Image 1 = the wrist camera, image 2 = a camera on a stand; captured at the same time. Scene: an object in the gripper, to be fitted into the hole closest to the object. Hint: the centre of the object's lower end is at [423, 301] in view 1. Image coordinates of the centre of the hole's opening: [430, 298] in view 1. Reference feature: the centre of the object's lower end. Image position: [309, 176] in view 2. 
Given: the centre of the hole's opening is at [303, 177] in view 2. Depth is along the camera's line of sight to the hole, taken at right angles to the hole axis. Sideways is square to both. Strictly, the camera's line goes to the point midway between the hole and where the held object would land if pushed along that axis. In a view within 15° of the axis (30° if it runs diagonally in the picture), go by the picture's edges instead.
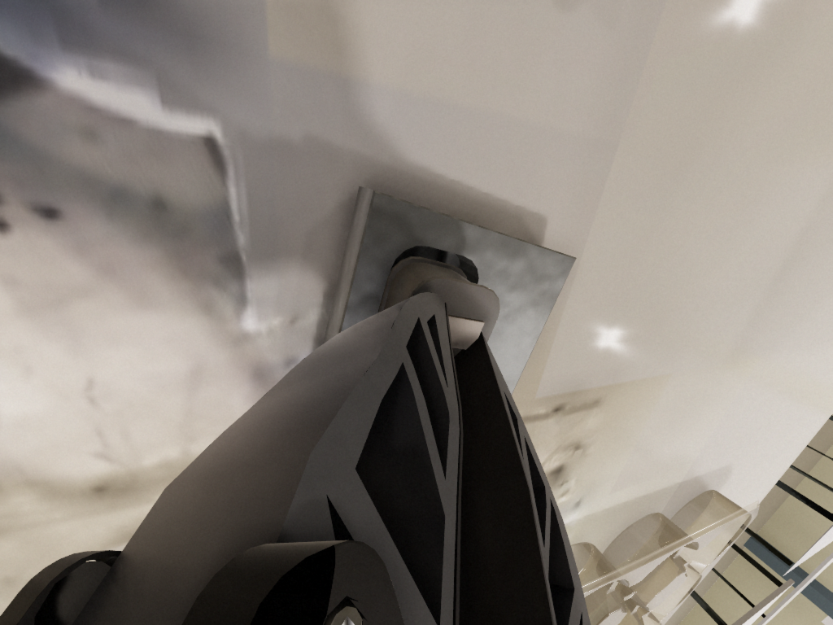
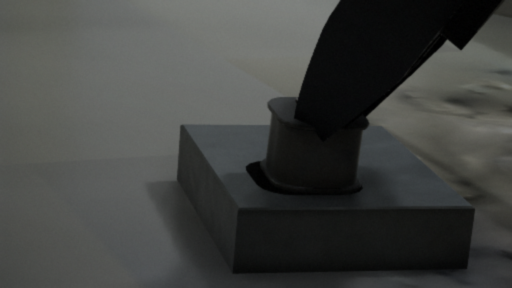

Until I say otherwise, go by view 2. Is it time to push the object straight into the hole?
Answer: No. Swing the object's back end 2 degrees away from the viewer, pivoting on its leading end. Shift the object 1.8 mm to the left and 2.4 mm away from the viewer. Then slide it straight in.
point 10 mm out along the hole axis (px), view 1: [443, 311]
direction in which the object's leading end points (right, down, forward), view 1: [-0.32, -0.41, 0.86]
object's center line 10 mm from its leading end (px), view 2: [313, 144]
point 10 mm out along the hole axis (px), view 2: [306, 144]
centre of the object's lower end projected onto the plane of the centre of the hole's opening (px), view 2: [309, 180]
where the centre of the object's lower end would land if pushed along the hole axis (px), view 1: [421, 300]
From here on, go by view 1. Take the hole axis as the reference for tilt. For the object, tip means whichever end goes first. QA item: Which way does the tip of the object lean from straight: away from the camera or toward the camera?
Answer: The tip leans 2° away from the camera.
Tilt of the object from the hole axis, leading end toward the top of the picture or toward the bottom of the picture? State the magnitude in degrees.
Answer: up, 2 degrees
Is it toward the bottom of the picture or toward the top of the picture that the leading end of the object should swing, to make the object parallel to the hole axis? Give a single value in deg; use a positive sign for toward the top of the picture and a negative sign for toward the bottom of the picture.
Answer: -2
